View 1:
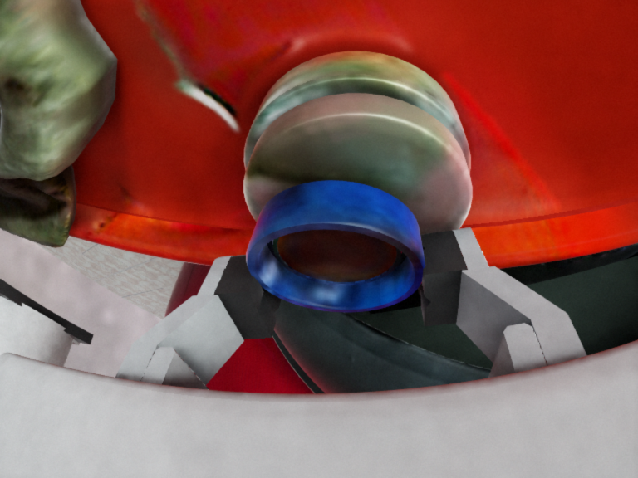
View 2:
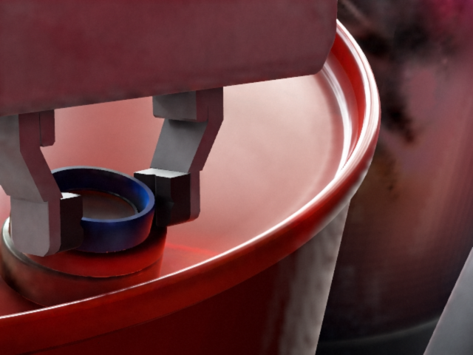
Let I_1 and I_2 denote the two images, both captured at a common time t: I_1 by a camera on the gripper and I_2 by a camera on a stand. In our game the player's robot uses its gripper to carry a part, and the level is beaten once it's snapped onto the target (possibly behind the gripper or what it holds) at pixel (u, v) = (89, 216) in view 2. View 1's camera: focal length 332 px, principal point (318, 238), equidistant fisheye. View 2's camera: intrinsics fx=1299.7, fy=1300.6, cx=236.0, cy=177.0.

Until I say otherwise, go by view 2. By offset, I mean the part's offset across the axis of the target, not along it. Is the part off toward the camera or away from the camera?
toward the camera

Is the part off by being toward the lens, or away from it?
Toward the lens, 9 mm.

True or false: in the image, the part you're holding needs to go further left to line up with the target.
True
